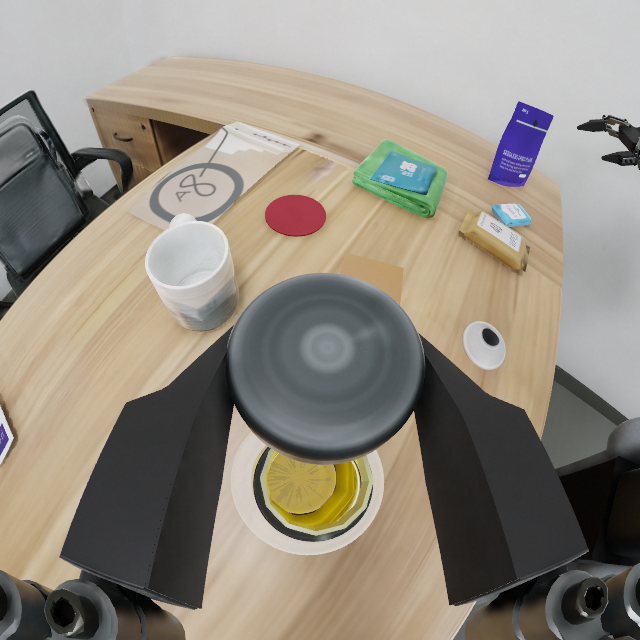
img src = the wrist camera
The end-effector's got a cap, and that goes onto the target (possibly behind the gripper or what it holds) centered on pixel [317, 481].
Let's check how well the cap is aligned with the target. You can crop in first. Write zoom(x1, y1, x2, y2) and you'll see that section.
zoom(180, 270, 550, 640)
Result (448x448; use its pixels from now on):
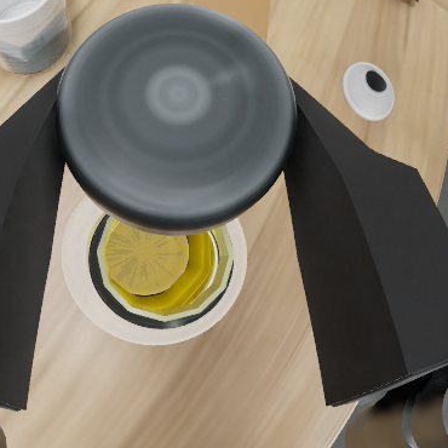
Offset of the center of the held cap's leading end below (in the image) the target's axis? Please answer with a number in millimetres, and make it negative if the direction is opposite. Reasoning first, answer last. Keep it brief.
Leading end at (174, 125), target at (166, 255)
Gap along the axis ≈ 33.9 mm
Pushed straight on, it lands at (160, 164)
Its miss has a component of 91.3 px toward the top of the picture
Scale that way ≈ 3.74 px/mm
Offset = 91.3 / 3.74 = 24.4 mm
Answer: -24.4
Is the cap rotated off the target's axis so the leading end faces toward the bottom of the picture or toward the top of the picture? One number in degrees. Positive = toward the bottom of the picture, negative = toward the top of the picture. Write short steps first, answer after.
Leading end at (174, 125)
10 mm back along its center line: (177, 102)
If it were straight, that would be at (181, 105)
The difference has a component of 2.4 px toward the top of the picture
At about 5.75 px/mm, that's 2.4 / 5.75 = 0.4 mm
Its tail end leans asin(0.4 / 10) = 2° that way, so its leading end points toward the bottom of the picture
Answer: 2
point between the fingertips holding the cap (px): (175, 78)
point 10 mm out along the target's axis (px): (170, 256)
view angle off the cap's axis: 21°
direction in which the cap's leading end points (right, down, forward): [-0.04, 0.51, 0.86]
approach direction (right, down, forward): [-0.10, 0.47, 0.88]
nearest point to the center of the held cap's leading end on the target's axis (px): (184, 259)
